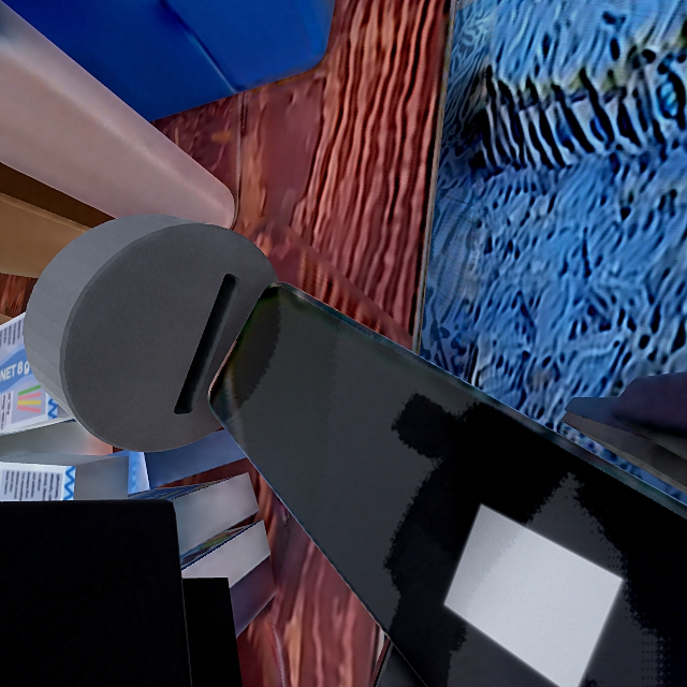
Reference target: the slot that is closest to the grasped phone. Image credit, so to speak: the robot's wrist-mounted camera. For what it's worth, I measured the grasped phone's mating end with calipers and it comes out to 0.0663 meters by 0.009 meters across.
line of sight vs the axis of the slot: 43°
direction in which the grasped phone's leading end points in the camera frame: [-0.74, -0.52, 0.42]
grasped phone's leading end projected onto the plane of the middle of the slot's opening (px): (216, 329)

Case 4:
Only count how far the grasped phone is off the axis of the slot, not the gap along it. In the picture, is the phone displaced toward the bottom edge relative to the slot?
No

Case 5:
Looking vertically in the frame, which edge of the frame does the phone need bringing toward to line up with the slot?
The bottom edge

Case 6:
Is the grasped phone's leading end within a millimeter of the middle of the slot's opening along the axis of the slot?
no
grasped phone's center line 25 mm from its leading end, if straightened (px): (284, 359)

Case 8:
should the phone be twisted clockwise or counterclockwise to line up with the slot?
clockwise
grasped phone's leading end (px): (241, 339)
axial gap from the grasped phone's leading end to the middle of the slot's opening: 16.0 mm
